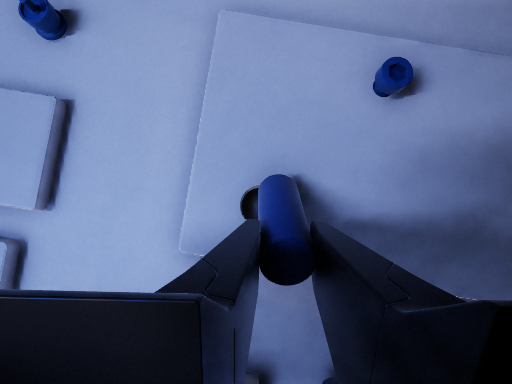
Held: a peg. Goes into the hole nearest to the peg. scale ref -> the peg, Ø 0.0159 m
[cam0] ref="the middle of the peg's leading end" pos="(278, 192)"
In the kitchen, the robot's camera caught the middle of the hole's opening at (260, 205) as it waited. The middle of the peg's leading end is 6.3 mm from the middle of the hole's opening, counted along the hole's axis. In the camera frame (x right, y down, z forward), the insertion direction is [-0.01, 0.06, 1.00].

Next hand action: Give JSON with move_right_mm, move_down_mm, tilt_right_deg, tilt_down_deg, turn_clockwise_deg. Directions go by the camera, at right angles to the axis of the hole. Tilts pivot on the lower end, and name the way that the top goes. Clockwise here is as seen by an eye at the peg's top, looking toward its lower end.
{"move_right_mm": -6.8, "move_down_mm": 5.1, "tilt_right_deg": 1, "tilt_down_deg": -27, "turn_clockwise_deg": 0}
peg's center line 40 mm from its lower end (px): (285, 245)
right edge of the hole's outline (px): (280, 205)
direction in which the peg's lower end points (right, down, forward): [0.00, -0.40, 0.92]
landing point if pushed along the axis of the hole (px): (276, 193)
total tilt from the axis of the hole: 27.0°
